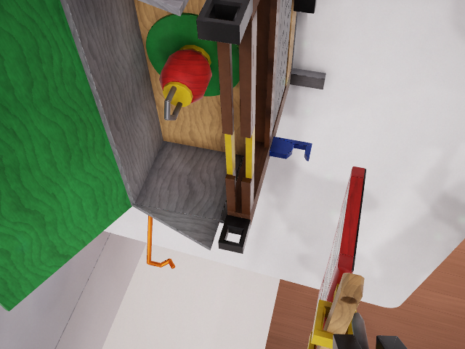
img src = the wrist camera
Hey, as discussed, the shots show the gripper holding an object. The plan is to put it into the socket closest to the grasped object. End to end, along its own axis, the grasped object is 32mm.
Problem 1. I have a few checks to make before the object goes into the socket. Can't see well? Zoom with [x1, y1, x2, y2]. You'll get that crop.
[310, 249, 410, 349]
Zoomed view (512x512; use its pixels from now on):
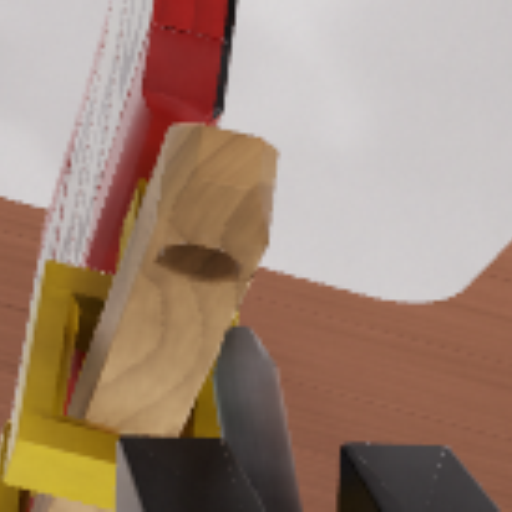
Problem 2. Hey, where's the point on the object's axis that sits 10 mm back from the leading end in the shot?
(255, 442)
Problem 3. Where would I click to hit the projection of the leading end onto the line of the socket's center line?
(195, 300)
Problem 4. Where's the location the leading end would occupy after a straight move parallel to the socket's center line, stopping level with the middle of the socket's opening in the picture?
(241, 292)
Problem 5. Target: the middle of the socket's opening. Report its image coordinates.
(199, 263)
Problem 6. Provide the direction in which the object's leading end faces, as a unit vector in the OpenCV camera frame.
[0.04, -0.70, 0.71]
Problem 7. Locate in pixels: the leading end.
(237, 329)
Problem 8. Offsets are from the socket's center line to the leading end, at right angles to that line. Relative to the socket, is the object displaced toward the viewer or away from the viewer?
Away from the viewer
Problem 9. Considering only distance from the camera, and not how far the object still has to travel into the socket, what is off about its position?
It is too far from the camera
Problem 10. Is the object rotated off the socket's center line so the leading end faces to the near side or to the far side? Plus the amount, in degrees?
7 deg to the far side
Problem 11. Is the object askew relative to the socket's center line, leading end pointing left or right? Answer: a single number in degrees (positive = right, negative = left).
-14
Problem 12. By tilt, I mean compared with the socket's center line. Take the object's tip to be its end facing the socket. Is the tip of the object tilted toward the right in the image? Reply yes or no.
no
